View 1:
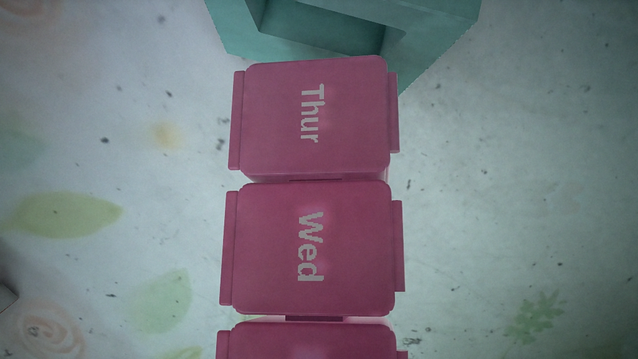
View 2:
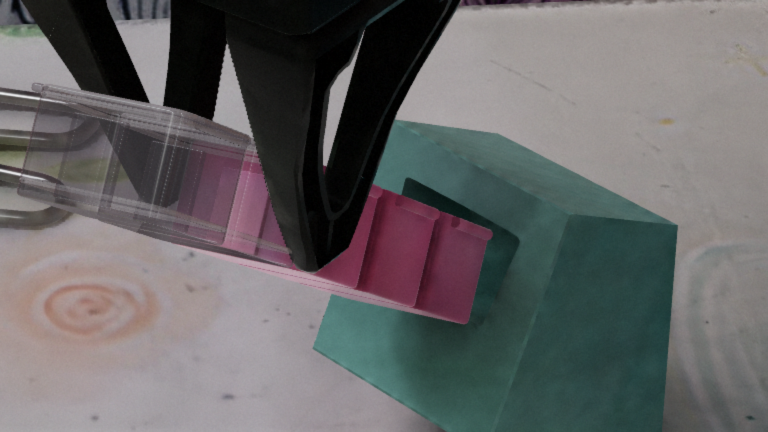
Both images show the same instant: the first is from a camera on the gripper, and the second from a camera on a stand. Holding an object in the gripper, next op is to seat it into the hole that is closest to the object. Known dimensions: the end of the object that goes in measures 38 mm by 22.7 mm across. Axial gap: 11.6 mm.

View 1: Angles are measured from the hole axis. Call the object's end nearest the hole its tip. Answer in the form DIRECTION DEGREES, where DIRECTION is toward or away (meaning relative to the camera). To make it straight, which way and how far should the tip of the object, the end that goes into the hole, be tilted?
toward 12

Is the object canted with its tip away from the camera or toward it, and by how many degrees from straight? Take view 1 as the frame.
Tip away from the camera, 12°

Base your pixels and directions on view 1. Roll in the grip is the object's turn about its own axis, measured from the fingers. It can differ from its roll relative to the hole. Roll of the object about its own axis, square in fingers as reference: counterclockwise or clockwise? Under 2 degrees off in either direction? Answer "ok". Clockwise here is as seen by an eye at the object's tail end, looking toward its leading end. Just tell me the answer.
counterclockwise
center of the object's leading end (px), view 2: x=419, y=264
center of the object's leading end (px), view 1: x=320, y=80
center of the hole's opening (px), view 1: x=320, y=30

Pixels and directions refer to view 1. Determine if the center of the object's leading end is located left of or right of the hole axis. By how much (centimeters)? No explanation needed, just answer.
right, 0.30 cm

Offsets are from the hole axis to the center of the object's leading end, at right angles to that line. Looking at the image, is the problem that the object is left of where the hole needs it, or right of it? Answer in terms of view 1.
It's right of it.
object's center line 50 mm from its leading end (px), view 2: x=322, y=230
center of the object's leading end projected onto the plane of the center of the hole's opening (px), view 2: x=451, y=267

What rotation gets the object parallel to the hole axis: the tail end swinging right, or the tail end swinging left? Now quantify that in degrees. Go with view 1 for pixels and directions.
left, 12 degrees

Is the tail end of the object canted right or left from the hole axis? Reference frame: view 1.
right
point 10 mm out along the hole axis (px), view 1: x=311, y=68
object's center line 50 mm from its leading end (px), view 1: x=319, y=282
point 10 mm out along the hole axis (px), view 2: x=419, y=249

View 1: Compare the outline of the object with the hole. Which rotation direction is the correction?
Clockwise

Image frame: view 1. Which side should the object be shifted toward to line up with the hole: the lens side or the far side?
the lens side

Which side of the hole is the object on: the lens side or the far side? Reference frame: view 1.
the far side
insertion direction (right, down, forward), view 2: [0.66, 0.06, 0.75]
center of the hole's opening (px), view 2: x=446, y=252
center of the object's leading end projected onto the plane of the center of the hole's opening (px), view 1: x=331, y=37
